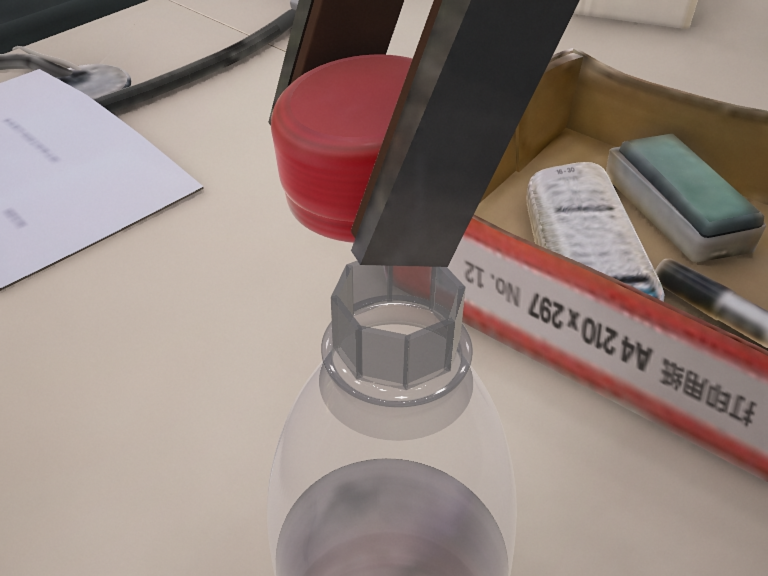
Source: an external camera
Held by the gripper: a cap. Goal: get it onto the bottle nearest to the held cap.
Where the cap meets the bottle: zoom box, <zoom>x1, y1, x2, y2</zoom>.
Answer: <zoom>220, 90, 590, 460</zoom>
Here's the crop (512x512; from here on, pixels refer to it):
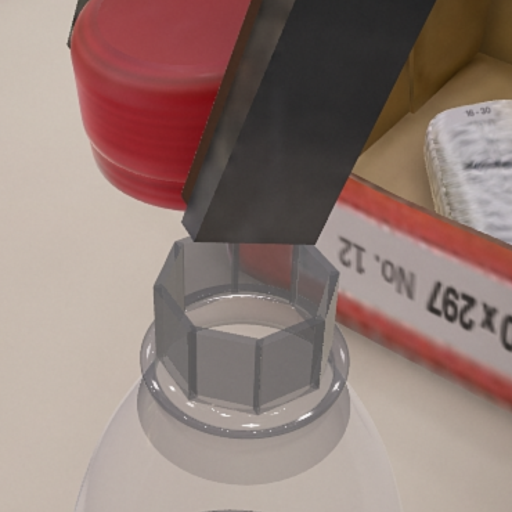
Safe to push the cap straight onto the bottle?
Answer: No. Tilt the cap's top 6° right, pivoting on its lower end. Shift the cap 5 mm right and 2 mm away from the camera. Then push it straight on.
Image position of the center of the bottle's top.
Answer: (247, 279)
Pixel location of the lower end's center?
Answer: (215, 132)
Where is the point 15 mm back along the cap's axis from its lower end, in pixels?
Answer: (203, 30)
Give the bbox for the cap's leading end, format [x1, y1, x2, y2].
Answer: [93, 61, 340, 214]
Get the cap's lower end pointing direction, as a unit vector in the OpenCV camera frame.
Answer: [0.09, 0.72, 0.69]
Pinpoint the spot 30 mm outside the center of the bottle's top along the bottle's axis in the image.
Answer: (253, 104)
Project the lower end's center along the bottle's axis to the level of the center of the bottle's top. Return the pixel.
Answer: (214, 286)
